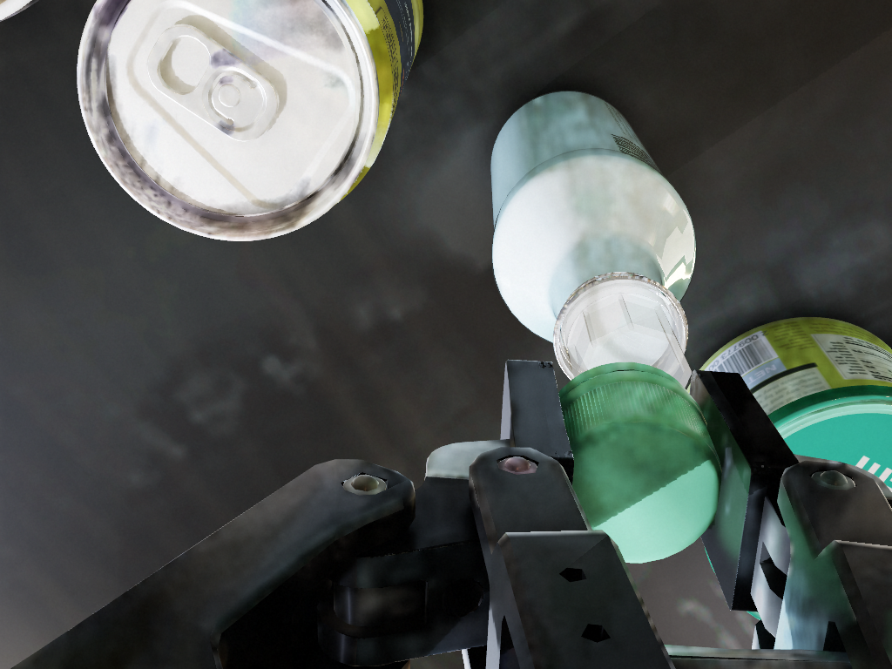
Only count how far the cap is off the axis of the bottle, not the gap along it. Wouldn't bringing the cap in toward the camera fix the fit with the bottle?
No

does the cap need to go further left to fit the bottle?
no

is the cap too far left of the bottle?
yes

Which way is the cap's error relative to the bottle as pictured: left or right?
Left
